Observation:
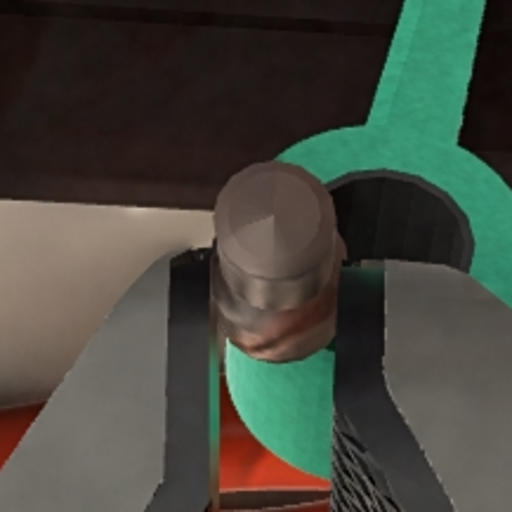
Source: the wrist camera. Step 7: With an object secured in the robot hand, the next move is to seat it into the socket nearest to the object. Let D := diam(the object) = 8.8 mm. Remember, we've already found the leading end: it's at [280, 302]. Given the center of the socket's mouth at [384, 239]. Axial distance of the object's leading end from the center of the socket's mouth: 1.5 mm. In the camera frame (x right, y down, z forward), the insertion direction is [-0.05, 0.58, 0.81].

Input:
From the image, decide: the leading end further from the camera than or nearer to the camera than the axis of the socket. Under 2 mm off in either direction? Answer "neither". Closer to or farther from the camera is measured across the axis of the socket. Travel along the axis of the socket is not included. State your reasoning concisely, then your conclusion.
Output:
Leading end at [280, 302], socket at [384, 239]
Gap along the axis ≈ 1.5 mm
Pushed straight in, it lands at [279, 315]
Its miss has a component of 88.9 px nearer to the camera
Scale that way ≈ 11.73 px/mm
Offset = 88.9 / 11.73 = 7.6 mm
Final answer: Nearer
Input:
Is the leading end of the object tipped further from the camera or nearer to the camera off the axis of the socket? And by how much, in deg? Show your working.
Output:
If it were straight, the object would be seen about 36° from end-on
It's seen about 14° from end-on
Its rear end leans 36 - 14 = 22° nearer to the camera, so its leading end points further from the camera
Final answer: Further, 22 degrees
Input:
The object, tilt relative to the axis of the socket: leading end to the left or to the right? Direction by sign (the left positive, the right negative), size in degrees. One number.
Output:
-2
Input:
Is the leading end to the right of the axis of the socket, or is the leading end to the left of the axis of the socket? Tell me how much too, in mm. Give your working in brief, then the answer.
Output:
Leading end at [280, 302], socket at [384, 239]
Gap along the axis ≈ 1.5 mm
Pushed straight in, it lands at [279, 315]
Its miss has a component of 94.7 px to the left
Scale that way ≈ 14.58 px/mm
Offset = 94.7 / 14.58 = 6.5 mm
Final answer: Left, 6.5 mm
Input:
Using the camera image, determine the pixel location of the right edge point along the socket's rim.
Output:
[464, 249]
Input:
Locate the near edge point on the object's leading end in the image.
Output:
[272, 367]
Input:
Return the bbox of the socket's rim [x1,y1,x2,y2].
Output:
[303, 176, 464, 305]
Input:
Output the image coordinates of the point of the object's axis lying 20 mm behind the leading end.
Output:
[274, 216]
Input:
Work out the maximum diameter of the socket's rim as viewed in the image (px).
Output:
161 px
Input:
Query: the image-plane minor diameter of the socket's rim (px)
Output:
126 px
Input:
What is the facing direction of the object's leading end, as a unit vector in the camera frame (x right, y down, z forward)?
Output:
[0.03, 0.25, 0.97]
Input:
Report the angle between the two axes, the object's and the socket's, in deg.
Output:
21 degrees
